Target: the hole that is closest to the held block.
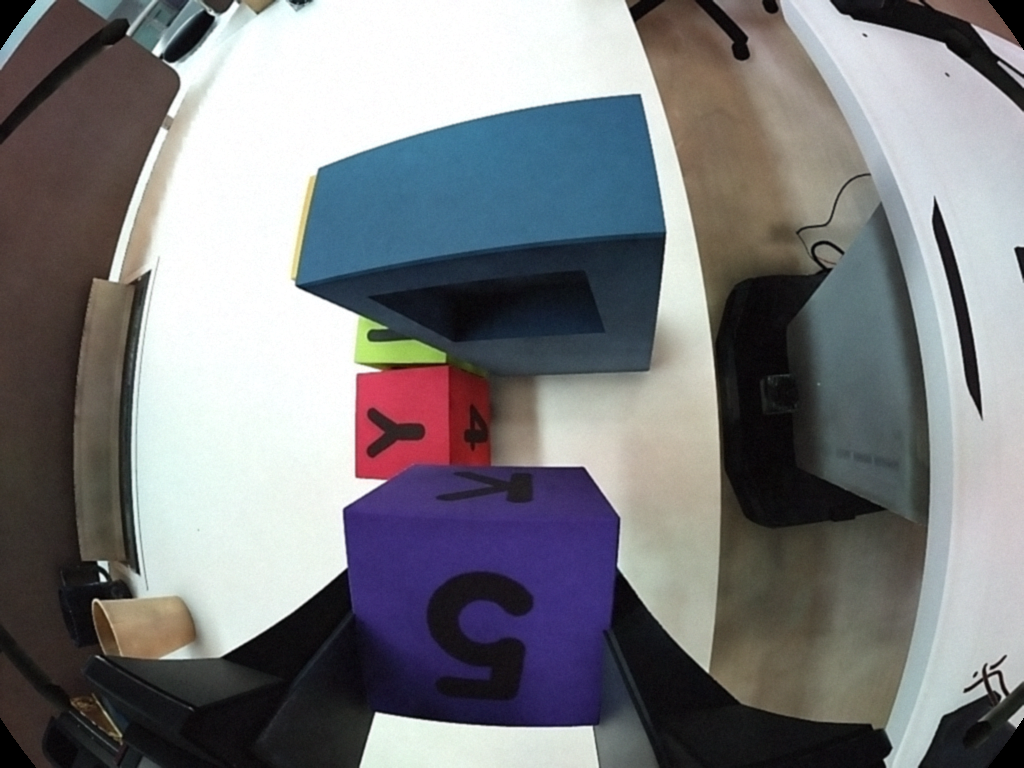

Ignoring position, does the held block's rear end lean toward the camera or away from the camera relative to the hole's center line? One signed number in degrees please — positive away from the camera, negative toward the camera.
7
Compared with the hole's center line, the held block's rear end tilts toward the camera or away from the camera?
Away
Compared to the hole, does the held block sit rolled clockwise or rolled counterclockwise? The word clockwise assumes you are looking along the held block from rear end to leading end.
Clockwise
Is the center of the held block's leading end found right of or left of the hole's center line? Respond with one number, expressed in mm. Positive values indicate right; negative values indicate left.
-2.6
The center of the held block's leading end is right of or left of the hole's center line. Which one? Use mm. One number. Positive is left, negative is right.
2.6
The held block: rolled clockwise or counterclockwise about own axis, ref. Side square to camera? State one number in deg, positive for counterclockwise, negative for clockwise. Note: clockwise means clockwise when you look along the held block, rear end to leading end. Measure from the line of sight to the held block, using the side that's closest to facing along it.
5
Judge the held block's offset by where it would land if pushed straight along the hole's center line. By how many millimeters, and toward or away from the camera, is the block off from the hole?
11.2 mm toward the camera.
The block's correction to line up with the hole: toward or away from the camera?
Away
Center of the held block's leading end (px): [489, 485]
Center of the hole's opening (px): [501, 315]
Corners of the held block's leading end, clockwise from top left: [341, 507], [413, 463], [584, 466], [621, 516]
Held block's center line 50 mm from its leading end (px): [491, 663]
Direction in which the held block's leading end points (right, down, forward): [0.00, -1.00, 0.01]
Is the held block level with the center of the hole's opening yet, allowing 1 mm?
No
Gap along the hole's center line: 43.2 mm
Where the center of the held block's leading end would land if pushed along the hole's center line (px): [491, 301]
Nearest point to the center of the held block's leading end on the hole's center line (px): [500, 480]
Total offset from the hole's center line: 11.5 mm
